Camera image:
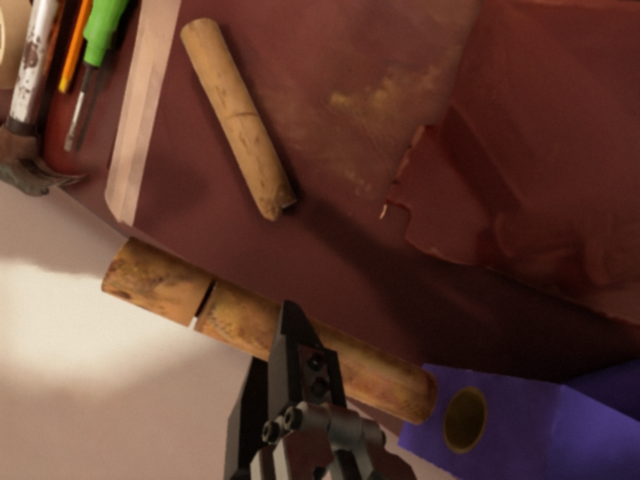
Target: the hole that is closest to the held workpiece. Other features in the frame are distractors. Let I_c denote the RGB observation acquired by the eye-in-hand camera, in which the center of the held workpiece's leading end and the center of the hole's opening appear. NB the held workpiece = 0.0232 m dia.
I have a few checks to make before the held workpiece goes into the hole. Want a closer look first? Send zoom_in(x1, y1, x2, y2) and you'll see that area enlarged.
zoom_in(270, 240, 510, 480)
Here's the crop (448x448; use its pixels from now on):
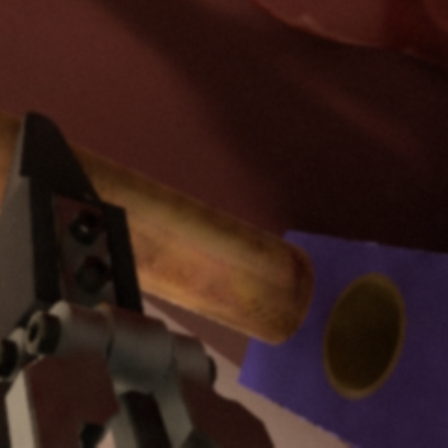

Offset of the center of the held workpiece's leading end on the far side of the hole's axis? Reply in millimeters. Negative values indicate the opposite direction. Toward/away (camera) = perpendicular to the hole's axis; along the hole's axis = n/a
+9

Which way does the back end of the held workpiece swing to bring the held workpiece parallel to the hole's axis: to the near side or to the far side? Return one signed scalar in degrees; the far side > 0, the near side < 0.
+1
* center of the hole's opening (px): (362,333)
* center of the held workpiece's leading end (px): (285,295)
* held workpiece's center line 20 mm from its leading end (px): (214,263)
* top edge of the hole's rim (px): (379,281)
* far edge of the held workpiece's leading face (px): (262,284)
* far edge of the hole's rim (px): (332,320)
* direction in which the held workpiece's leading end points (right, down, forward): [0.87, 0.44, 0.21]
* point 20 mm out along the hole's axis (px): (290,301)
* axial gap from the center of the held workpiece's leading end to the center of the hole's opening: 16 mm
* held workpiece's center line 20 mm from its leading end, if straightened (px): (214,262)
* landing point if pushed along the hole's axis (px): (341,320)
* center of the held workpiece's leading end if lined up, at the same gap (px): (304,307)
